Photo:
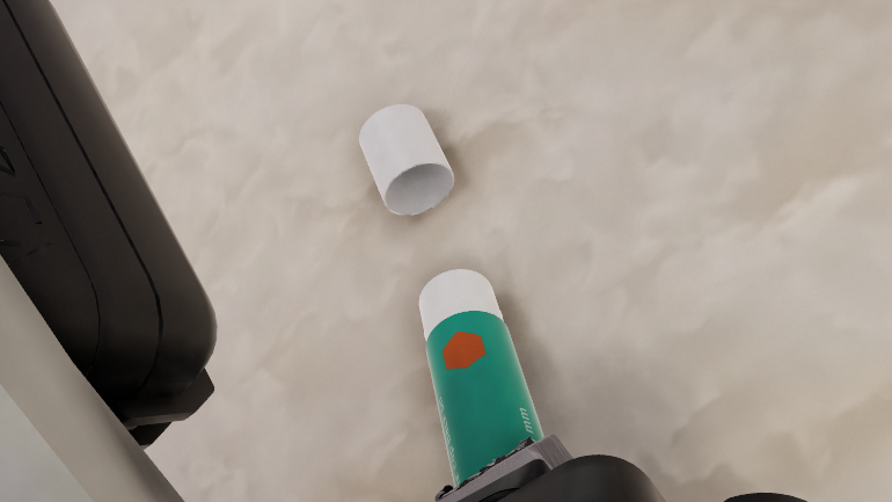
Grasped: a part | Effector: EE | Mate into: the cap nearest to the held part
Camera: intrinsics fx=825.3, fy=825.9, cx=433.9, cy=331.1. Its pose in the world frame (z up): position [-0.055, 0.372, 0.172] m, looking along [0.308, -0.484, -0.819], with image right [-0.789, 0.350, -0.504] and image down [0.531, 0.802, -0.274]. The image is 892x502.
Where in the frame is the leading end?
(456, 298)
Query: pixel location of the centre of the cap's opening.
(419, 189)
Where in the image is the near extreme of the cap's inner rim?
(409, 168)
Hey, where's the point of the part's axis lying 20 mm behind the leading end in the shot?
(471, 355)
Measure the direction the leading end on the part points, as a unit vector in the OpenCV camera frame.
[-0.15, -0.66, 0.74]
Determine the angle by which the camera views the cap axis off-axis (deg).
52 degrees
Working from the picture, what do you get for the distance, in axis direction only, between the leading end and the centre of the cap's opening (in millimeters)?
34.4 mm
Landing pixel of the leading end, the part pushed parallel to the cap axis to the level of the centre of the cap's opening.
(408, 192)
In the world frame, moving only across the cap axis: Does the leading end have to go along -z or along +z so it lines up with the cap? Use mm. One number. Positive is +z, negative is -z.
-1.6
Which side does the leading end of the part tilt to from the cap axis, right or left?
right
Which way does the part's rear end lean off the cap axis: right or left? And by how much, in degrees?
left, 6 degrees
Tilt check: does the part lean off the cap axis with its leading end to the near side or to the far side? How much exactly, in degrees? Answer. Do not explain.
far side, 20 degrees
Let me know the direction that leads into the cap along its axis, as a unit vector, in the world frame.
[-0.01, -1.00, 0.00]
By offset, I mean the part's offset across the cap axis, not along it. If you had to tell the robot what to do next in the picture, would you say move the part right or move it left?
I'd say move it right.
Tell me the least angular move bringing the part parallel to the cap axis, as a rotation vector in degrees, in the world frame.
[-21, 0, -1]
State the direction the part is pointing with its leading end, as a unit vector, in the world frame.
[0.00, -0.94, -0.35]
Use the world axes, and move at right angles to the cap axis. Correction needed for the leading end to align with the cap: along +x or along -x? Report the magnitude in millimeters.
-x, 2.4 mm
